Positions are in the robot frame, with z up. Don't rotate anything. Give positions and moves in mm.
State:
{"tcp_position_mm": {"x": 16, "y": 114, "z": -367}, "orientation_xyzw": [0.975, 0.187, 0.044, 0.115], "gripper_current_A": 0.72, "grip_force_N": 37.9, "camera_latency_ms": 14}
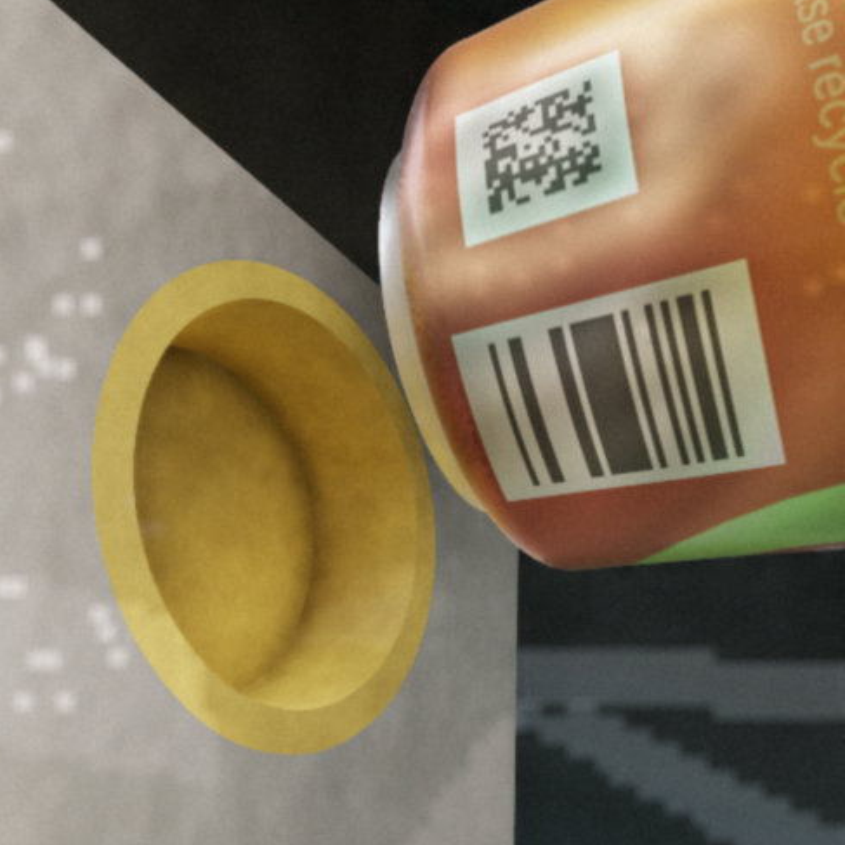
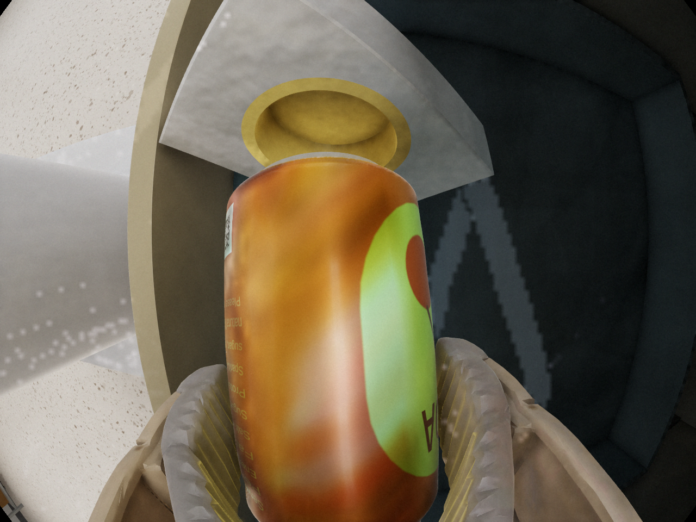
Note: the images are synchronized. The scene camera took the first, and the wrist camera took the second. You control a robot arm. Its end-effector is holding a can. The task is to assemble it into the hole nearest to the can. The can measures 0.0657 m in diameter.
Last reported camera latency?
14 ms
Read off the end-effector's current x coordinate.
16
